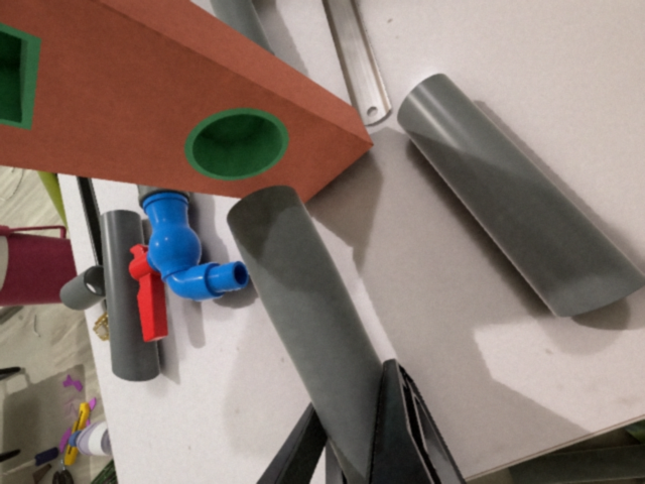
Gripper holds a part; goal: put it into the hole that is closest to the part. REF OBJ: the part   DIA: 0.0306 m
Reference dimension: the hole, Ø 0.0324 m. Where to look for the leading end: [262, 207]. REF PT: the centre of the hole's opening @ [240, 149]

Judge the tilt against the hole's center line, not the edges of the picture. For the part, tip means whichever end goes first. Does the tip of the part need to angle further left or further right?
Further right

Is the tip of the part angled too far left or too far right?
Too far left

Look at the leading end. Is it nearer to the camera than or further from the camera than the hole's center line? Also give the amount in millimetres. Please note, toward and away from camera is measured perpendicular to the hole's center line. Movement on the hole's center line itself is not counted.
15 mm further

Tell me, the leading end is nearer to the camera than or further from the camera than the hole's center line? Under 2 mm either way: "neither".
further

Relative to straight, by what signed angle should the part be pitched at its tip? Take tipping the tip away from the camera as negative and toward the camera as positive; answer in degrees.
-2.6°

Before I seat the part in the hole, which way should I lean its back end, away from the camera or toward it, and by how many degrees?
Toward the camera, by 2.6 degrees.

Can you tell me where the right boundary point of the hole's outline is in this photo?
[282, 138]

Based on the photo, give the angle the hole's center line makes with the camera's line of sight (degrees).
50.7

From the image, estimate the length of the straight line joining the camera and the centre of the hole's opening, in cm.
11.2 cm

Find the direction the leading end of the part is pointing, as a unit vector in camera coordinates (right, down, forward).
[-0.45, -0.86, 0.23]

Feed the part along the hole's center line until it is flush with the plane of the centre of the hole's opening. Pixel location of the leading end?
[251, 172]

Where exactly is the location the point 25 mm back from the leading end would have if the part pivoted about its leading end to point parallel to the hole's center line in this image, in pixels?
[281, 264]
